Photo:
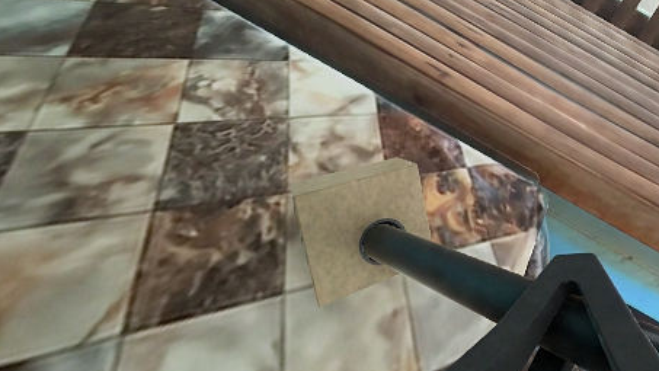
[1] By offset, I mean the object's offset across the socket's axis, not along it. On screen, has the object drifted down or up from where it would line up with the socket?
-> Up
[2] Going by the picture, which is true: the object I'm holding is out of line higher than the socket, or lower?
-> higher
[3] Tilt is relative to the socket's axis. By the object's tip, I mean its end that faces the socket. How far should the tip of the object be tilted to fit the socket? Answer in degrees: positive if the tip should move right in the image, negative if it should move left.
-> +16.2°
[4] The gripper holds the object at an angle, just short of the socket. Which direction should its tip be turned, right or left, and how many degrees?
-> Right, 16.2 degrees
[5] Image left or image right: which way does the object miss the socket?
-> Image left
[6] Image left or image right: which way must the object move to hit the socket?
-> Image right
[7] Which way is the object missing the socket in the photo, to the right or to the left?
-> It's missing it to the left.
